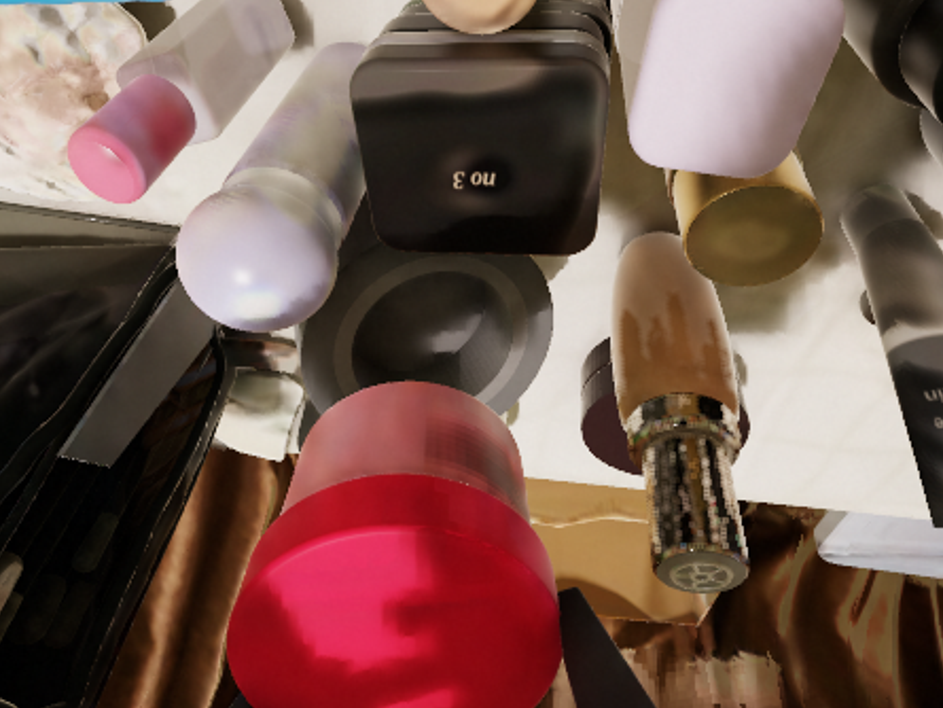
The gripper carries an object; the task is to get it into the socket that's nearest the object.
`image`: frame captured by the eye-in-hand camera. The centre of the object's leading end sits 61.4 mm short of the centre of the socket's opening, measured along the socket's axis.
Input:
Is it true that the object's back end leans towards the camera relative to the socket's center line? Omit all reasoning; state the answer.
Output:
Yes
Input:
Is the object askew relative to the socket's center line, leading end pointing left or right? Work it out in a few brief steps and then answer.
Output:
Leading end at [411, 472]
30 mm back along its center line: [403, 585]
If it were straight, that would be at [451, 584]
The difference has a component of 44.2 px left
At about 5.66 px/mm, that's 44.2 / 5.66 = 7.8 mm
Its back end leans asin(7.8 / 30) = 15° that way, so its leading end points right
=> Right
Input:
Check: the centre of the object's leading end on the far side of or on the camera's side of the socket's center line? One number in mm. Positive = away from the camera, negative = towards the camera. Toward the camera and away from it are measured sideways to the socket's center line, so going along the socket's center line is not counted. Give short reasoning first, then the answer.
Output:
Leading end at [411, 472], socket at [435, 346]
Gap along the axis ≈ 61.4 mm
Pushed straight in, it lands at [361, 331]
Its miss has a component of 44.5 px towards the camera
Scale that way ≈ 2.67 px/mm
Offset = 44.5 / 2.67 = 16.7 mm
=> -16.7
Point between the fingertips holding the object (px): [425, 642]
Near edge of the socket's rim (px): [408, 279]
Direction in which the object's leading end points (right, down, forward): [-0.05, -0.39, 0.92]
